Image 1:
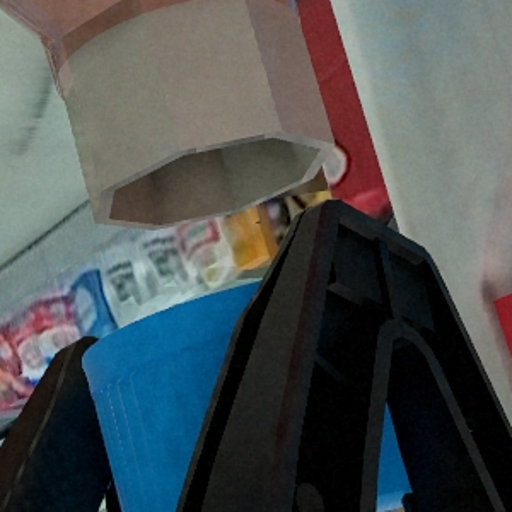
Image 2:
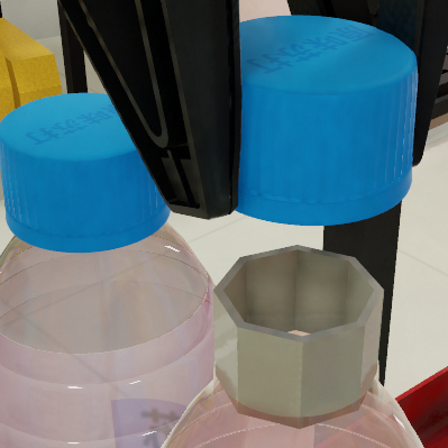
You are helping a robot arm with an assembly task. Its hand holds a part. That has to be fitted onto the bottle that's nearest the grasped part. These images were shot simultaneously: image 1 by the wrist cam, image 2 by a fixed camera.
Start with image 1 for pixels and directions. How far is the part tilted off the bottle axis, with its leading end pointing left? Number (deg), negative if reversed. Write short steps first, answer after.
Leading end at [247, 322]
10 mm back along its center line: [274, 426]
If it were straight, that would be at [275, 426]
The difference has a component of 0.6 px left
At about 11.01 px/mm, that's 0.6 / 11.01 = 0.1 mm
Its tail end leans asin(0.1 / 10) = 1° that way, so its leading end points right
So: -1
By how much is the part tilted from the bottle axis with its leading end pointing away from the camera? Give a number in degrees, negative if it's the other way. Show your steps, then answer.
If it were straight, the part would be seen about 79° from end-on
It's seen about 79° from end-on
Its tail end leans 79 - 79 = 0°
So: 0
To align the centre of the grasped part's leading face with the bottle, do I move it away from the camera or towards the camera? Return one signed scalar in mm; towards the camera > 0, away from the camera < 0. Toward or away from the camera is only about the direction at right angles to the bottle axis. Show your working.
Image 1: leading end at [247, 322], bottle at [212, 184]
Image 2: leading end at [307, 172], bottle at [299, 289]
Let g be the gap along the axis, d the offset away from image 1's camera, and s the offset to the right in image 1
s ≈ -0.3 mm
In image 1 it looks 13.0 mm out along the axis: 0.96 g + 0.3 d = 13.0
In image 2 it looks 17.6 mm out along the axis: 0.82 g - 0.57 d - 0.07 s = 17.6
Solving: g = 16.0 mm, d = -7.8 mm
So: -7.8
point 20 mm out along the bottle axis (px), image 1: [263, 374]
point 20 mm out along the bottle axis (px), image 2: [303, 173]
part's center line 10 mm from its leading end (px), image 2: [309, 110]
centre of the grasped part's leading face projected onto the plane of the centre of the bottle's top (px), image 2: [304, 262]
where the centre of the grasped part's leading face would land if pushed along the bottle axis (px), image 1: [203, 162]
